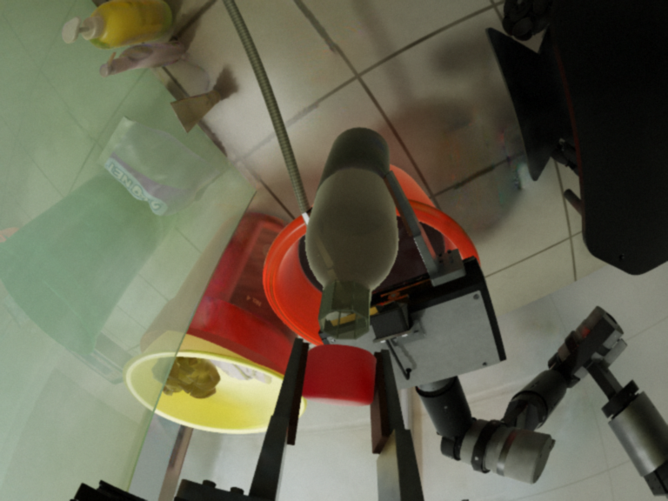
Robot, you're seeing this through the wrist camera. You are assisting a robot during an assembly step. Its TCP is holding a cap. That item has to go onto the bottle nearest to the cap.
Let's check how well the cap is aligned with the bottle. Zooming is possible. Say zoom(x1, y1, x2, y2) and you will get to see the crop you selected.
zoom(270, 280, 420, 430)
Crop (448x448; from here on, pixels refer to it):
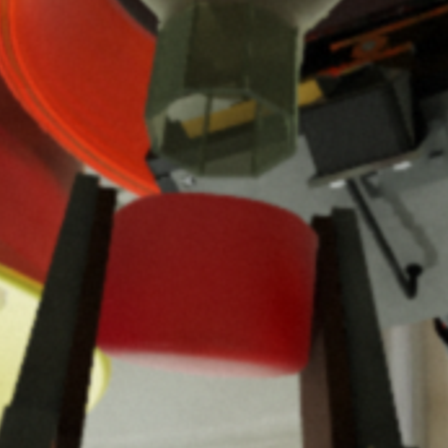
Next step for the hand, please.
Swing the cap's rear end 18° towards the camera, pivoting on its leading end. Then slide it straight on.
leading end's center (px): [215, 219]
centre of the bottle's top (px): [220, 136]
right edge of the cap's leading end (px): [315, 228]
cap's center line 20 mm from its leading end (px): [201, 348]
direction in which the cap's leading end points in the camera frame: [0.11, -0.83, 0.55]
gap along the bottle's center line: 15.7 mm
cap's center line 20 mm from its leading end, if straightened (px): [204, 336]
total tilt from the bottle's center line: 18°
